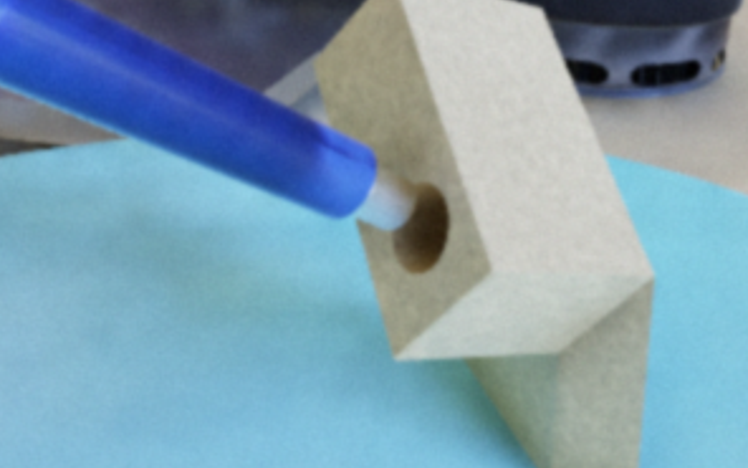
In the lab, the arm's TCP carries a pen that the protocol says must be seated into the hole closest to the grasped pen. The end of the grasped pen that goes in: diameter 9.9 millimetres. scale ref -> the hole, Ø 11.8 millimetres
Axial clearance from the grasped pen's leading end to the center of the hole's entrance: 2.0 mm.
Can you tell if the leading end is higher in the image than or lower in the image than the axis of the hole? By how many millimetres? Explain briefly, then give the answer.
Leading end at (400, 206), hole at (419, 227)
Gap along the axis ≈ 2.0 mm
Pushed straight in, it lands at (413, 207)
Its miss has a component of 19.8 px up in the image
Scale that way ≈ 7.85 px/mm
Offset = 19.8 / 7.85 = 2.5 mm
=> 2.5 mm higher
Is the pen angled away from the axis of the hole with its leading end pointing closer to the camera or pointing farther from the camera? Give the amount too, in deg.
5° farther
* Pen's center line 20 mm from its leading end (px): (277, 152)
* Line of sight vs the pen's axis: 51°
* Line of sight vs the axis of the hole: 53°
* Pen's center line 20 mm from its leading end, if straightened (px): (257, 195)
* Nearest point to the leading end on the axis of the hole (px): (407, 227)
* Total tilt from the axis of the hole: 16°
